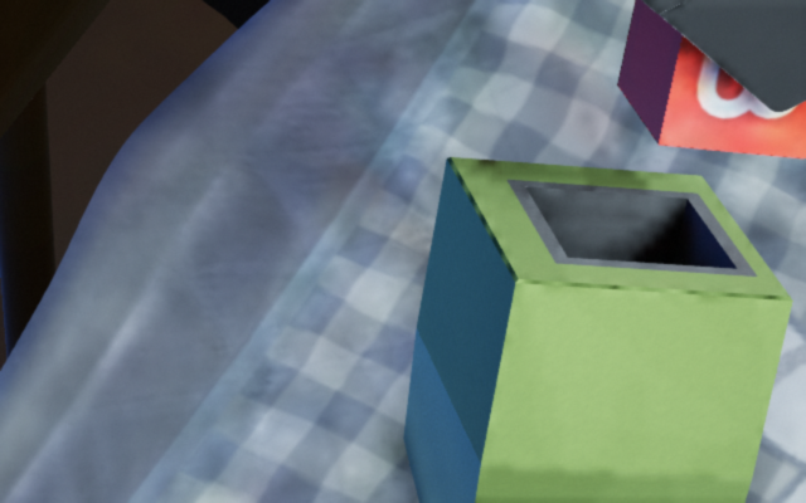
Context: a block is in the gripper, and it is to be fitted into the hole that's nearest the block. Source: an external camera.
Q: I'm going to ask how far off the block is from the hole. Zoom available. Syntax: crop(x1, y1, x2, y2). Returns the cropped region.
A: crop(396, 0, 806, 410)
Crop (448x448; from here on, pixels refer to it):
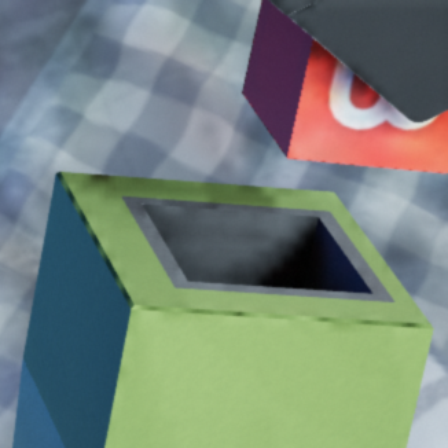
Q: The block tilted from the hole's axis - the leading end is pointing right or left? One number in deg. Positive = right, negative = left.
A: -1
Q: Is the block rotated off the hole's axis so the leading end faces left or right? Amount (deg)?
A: Left, 1°
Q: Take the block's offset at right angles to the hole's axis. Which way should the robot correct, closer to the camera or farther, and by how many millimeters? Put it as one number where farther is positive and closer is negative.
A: -6 mm
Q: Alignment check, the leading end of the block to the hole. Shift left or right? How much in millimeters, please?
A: Left, 11 mm
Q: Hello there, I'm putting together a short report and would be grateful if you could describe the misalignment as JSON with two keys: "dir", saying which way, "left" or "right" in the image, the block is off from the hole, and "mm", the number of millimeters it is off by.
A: {"dir": "right", "mm": 11}
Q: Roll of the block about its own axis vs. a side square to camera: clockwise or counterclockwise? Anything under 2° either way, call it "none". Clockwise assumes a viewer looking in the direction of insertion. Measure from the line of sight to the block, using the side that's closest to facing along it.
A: Counterclockwise
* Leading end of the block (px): (347, 133)
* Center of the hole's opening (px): (255, 248)
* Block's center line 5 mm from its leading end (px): (353, 106)
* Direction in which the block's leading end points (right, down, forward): [-0.17, 0.91, 0.38]
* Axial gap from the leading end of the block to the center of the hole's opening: 21 mm
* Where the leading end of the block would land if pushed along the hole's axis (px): (322, 248)
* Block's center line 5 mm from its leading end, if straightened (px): (352, 106)
